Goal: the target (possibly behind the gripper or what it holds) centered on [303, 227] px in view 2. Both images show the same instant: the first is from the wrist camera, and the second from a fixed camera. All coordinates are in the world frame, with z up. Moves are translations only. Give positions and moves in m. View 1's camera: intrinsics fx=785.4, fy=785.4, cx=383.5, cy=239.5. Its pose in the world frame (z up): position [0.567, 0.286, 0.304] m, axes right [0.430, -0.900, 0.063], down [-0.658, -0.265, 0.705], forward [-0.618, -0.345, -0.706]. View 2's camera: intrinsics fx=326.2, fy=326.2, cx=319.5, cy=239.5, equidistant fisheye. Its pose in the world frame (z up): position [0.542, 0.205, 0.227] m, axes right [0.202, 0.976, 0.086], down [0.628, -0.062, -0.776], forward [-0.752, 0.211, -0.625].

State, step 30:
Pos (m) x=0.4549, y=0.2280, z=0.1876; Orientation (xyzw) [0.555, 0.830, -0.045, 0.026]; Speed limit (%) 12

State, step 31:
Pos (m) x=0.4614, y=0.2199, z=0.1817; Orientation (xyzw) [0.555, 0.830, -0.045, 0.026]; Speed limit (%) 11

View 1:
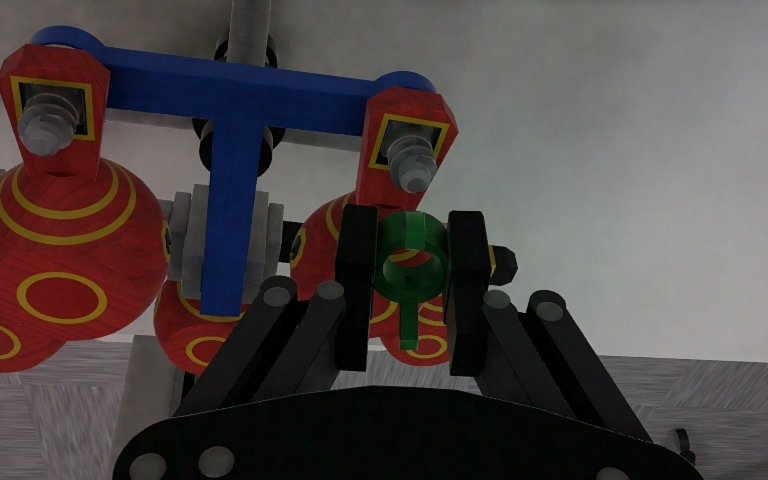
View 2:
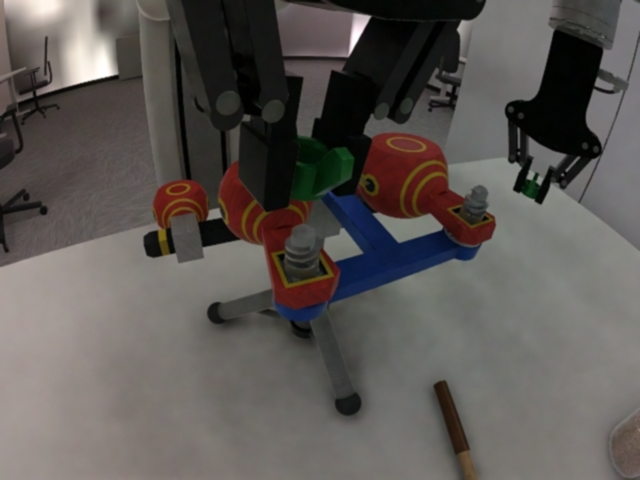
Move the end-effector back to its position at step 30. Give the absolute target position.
x=0.4549, y=0.2280, z=0.1876

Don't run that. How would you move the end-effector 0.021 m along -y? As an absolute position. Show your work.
Now at x=0.4614, y=0.2199, z=0.1817
Move by x=0.0000, y=-0.0210, z=0.0000
x: 0.4614 + 0.0000 = 0.4614
y: 0.2199 - 0.0210 = 0.1989
z: 0.1817 + 0.0000 = 0.1817
Final answer: x=0.4614, y=0.1989, z=0.1817

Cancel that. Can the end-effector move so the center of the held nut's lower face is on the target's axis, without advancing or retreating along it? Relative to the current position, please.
x=0.0075, y=0.0010, z=0.0000
